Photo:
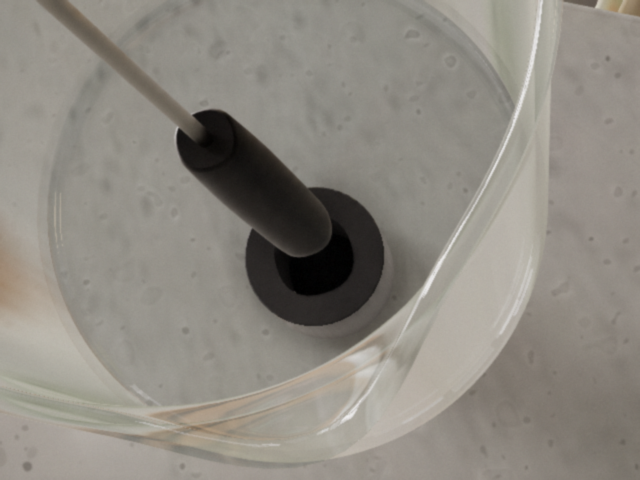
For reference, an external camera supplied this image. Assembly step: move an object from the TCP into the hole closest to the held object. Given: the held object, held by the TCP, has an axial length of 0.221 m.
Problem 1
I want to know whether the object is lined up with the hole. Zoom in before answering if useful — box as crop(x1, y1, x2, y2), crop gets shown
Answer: crop(250, 160, 440, 350)
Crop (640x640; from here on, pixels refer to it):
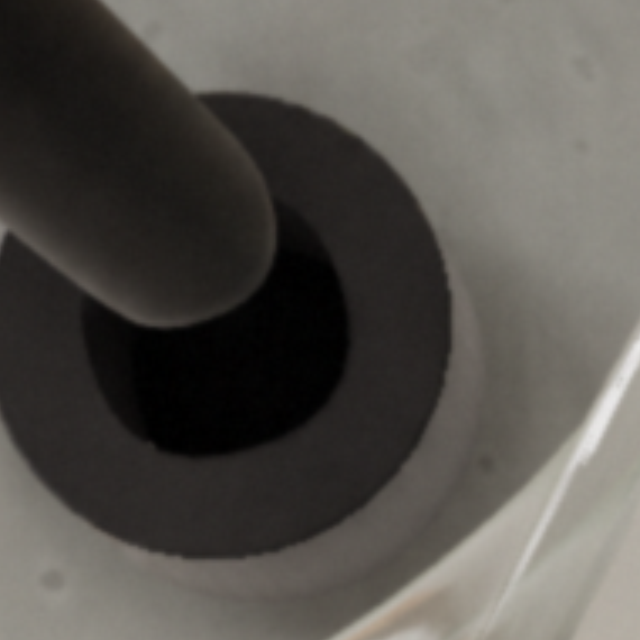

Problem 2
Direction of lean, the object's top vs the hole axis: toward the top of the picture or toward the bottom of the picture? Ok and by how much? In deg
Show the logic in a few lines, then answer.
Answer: Bottom at x=184, y=234
30 mm back along its center line: x=69, y=130
If it were straight, that would be at x=123, y=156
The difference has a component of 28.2 px toward the top of the picture
At about 17.71 px/mm, that's 28.2 / 17.71 = 1.6 mm
Its top leans asin(1.6 / 30) = 3° that way, so its bottom points toward the bottom of the picture
Answer: 3 degrees up

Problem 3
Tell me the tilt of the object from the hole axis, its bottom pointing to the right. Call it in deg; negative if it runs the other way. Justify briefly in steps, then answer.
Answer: Bottom at x=184, y=234
30 mm back along its center line: x=69, y=130
If it were straight, that would be at x=123, y=156
The difference has a component of 54.5 px to the left
At about 17.8 px/mm, that's 54.5 / 17.8 = 3.1 mm
Its top leans asin(3.1 / 30) = 6° that way, so its bottom points to the right
Answer: 6

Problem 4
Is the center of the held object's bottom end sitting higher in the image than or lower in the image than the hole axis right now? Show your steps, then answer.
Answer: Bottom at x=184, y=234, hole at x=214, y=322
Gap along the axis ≈ 17.1 mm
Pushed straight in, it lands at x=215, y=273
Its miss has a component of 49.0 px toward the top of the picture
Scale that way ≈ 15.88 px/mm
Offset = 49.0 / 15.88 = 3.1 mm
Answer: higher
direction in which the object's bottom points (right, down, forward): [0.21, 0.19, 0.96]
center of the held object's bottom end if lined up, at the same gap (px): x=184, y=285
